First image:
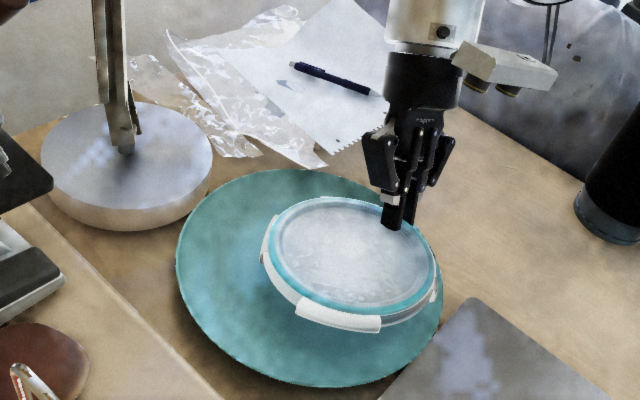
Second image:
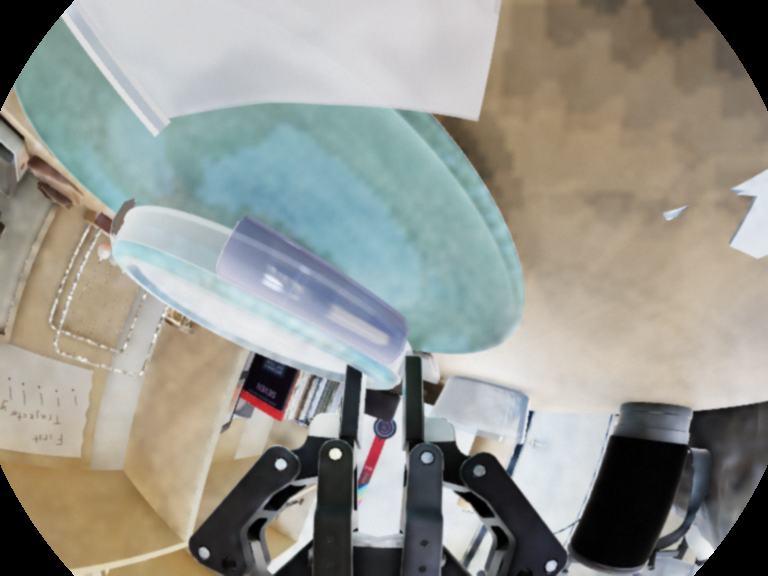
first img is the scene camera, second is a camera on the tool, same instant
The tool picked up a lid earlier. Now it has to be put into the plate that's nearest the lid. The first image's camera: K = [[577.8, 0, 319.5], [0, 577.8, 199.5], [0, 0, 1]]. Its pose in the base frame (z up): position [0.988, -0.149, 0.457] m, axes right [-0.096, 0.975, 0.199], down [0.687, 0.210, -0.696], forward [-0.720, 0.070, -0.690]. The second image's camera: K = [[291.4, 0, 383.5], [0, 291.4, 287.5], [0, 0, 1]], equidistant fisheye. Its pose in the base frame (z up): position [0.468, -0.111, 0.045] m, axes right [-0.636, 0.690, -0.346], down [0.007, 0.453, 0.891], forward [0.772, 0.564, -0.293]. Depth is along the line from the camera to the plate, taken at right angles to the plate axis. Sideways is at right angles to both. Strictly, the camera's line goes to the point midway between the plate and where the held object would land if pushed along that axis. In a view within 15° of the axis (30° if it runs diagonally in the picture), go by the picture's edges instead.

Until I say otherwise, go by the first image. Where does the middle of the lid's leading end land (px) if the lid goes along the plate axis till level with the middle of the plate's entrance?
[344, 271]
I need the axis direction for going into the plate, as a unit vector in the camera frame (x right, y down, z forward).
[-0.20, 0.70, 0.69]
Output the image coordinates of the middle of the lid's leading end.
[347, 264]
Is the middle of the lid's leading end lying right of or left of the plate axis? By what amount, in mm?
Right, 30.3 mm
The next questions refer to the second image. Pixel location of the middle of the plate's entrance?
[223, 253]
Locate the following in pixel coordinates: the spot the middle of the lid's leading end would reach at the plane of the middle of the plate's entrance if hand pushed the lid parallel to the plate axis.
[269, 280]
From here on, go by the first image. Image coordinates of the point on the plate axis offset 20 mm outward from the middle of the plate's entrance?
[319, 248]
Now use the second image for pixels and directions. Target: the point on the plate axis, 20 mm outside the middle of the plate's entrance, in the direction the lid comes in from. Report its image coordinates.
[205, 288]
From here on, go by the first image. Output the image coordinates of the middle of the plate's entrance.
[315, 261]
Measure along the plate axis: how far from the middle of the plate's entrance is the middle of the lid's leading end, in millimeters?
12.2 mm
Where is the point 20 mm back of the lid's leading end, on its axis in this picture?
[351, 248]
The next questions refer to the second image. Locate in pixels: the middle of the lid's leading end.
[259, 301]
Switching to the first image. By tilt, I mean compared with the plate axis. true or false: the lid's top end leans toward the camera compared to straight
false
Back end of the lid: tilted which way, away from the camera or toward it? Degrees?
Away from the camera, 7°
